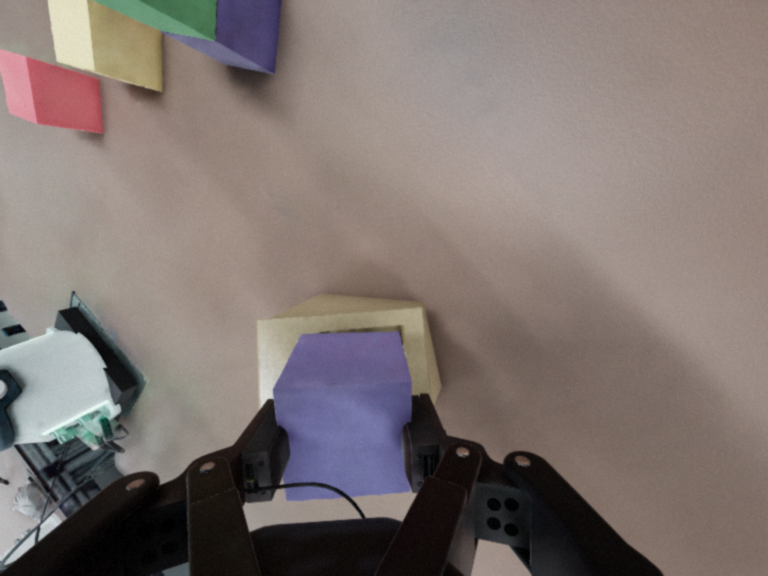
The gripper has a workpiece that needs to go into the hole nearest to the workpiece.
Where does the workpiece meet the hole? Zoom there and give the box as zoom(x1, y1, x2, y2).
zoom(220, 280, 430, 490)
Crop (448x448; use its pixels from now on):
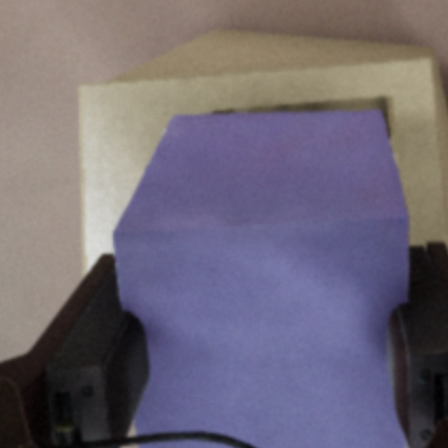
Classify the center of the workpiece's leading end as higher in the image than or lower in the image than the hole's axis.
Higher
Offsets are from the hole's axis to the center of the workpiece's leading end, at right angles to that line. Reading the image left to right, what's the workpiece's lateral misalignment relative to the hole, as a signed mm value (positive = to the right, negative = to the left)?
-8 mm
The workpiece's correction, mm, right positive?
8 mm
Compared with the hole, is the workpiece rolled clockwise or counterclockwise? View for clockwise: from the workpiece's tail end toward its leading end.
Clockwise
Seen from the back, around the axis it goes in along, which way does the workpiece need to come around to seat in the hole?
Counterclockwise
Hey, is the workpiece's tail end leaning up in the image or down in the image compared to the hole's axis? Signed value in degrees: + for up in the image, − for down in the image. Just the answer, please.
-23
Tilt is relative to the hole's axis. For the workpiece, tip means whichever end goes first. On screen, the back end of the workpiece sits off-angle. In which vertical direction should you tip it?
Up
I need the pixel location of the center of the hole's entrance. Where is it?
[307, 195]
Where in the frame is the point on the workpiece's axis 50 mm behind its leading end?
[271, 319]
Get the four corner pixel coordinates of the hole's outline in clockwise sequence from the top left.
[206, 110], [392, 95], [409, 281], [215, 302]
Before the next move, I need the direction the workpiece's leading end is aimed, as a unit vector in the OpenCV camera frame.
[-0.06, -0.25, 0.97]
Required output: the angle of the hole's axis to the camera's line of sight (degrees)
7 degrees
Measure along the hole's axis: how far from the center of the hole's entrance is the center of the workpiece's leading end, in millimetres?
Unclear when looking along the axis: about 10 to 34 mm. A side view would help.
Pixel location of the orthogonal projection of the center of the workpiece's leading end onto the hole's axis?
[309, 207]
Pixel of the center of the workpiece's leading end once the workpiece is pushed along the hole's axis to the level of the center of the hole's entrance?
[282, 189]
